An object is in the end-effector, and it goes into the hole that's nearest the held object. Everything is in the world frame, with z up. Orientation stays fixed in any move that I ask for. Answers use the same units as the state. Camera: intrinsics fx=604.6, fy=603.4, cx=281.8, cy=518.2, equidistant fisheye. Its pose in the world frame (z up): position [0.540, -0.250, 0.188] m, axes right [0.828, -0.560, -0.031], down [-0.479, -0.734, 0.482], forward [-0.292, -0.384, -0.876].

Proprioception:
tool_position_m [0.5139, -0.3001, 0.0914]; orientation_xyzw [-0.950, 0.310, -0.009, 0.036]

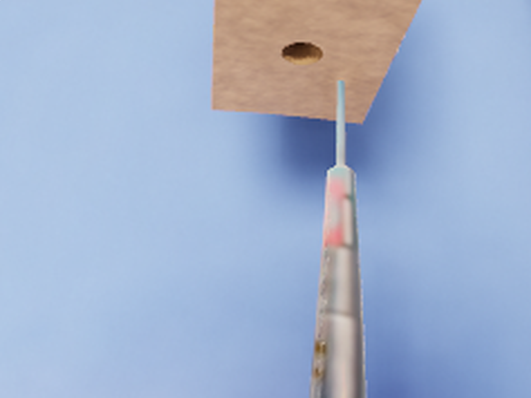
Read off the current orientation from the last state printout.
[-0.950, 0.310, -0.009, 0.036]
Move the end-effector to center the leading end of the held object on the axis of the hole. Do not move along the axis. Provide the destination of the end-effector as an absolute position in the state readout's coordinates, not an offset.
[0.5099, -0.2935, 0.0980]
